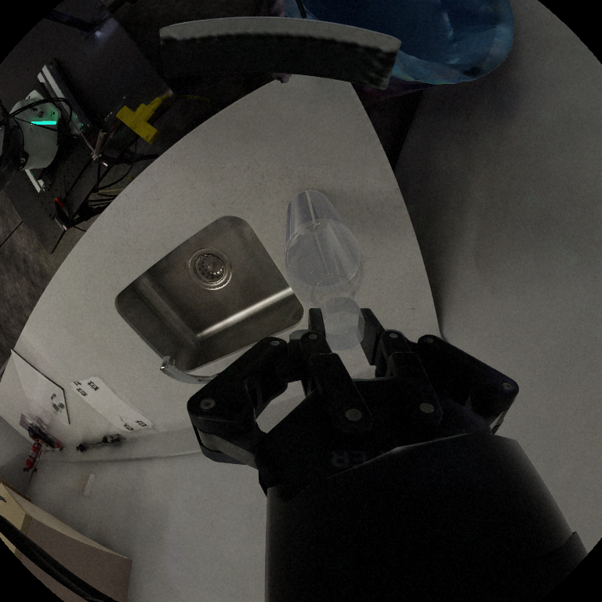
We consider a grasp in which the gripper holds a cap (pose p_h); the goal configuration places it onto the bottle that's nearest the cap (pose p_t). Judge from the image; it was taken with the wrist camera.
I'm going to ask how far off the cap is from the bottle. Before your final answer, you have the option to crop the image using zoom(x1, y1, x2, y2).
zoom(290, 240, 390, 340)
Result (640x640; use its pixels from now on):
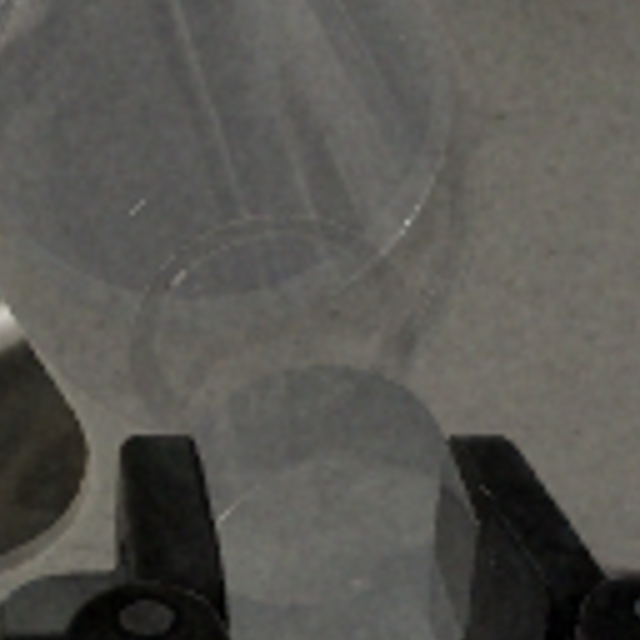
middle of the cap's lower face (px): [312, 490]
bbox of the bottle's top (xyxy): [130, 222, 418, 472]
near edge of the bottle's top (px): [241, 227]
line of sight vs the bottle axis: 33 degrees
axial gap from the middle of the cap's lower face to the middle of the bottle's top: 21.9 mm
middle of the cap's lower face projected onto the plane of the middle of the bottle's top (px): [282, 377]

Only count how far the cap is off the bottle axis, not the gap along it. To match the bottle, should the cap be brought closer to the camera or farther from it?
Closer

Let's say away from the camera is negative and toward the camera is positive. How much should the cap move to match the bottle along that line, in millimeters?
+3.5 mm

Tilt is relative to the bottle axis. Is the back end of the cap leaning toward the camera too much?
Yes

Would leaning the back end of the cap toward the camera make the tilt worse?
Yes
